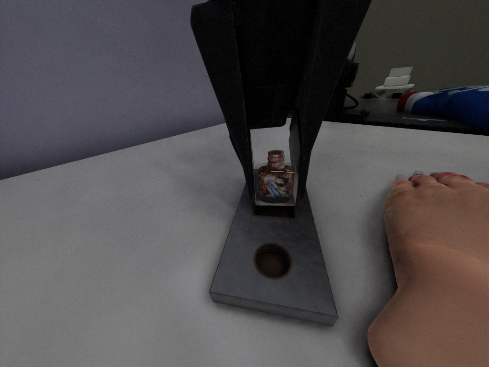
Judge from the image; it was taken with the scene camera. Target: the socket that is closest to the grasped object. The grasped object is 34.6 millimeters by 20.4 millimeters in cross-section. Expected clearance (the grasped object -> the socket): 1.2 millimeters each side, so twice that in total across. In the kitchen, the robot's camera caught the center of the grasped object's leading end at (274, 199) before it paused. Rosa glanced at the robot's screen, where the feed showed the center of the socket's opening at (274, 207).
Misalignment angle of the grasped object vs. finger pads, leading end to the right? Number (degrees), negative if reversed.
-1
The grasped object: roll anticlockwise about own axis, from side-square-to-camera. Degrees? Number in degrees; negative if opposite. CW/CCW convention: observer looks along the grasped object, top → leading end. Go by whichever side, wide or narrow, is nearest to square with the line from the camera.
4
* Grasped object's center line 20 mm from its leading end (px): (275, 180)
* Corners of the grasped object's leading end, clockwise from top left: (256, 193), (292, 193), (295, 207), (255, 206)
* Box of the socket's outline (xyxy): [253, 198, 296, 218]
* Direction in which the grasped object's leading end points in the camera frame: [0.08, 0.85, 0.52]
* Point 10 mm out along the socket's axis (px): (274, 199)
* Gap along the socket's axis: 8.3 mm
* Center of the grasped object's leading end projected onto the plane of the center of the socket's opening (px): (274, 206)
